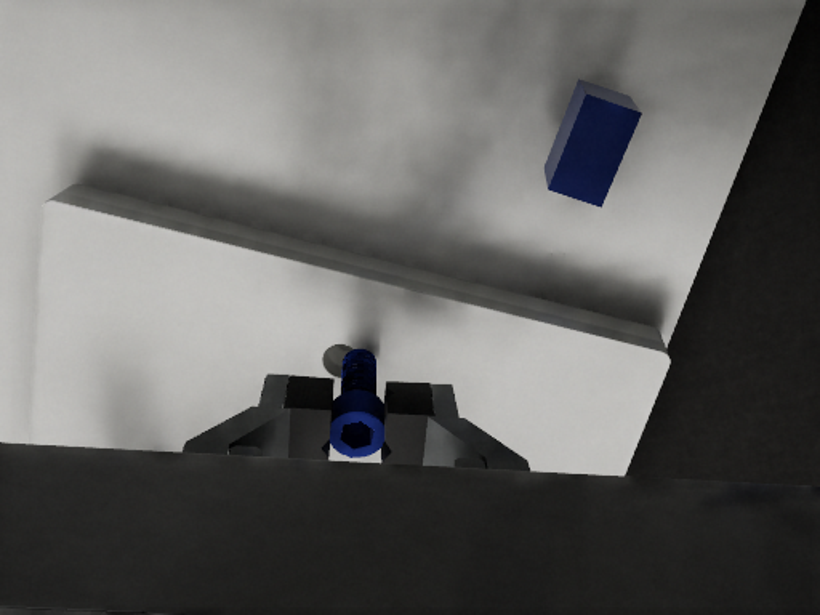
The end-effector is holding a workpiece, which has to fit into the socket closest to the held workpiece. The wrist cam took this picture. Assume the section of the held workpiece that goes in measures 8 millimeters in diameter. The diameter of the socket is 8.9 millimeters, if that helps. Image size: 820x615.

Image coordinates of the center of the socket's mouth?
[341, 361]

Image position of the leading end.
[359, 361]

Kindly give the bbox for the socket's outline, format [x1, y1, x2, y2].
[322, 344, 359, 377]

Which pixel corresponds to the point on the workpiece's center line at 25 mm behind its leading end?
[357, 425]

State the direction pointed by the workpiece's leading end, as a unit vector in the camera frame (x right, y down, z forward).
[-0.03, -0.50, 0.87]

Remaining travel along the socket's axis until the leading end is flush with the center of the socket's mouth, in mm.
2.5 mm

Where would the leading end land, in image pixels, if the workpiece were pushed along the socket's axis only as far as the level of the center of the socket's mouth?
[360, 356]

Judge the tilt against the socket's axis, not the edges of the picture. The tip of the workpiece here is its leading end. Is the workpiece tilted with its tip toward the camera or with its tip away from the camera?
It's tilted 3° with its tip toward the camera.

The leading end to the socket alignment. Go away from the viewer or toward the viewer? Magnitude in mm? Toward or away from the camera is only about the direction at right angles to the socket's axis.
Away, 2.9 mm

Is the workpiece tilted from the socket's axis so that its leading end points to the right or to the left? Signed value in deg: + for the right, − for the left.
-8

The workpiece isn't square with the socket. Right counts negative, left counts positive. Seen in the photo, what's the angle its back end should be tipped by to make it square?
8°

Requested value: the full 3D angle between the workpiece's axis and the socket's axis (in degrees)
9°
